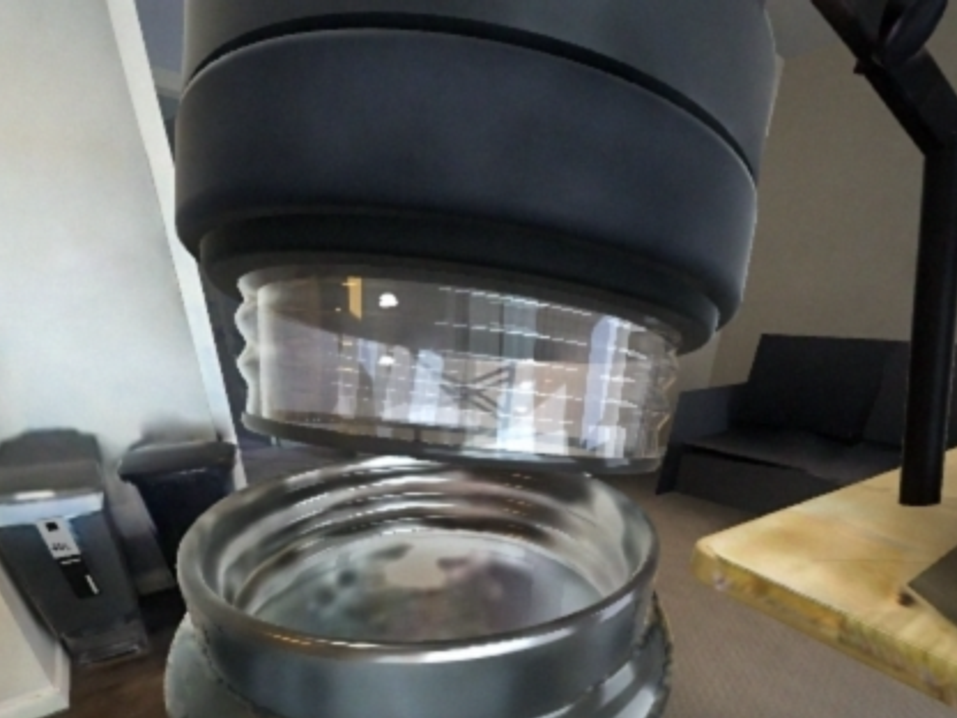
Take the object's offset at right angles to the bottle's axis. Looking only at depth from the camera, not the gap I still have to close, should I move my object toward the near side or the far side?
Toward the near side.
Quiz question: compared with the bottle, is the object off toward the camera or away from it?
Away from it
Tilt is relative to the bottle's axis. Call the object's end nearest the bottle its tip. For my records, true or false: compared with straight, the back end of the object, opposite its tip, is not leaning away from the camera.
False
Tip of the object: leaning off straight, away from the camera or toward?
Toward
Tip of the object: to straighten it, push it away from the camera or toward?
Away
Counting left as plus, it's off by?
-4.8 mm
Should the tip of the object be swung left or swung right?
It should be swung right.
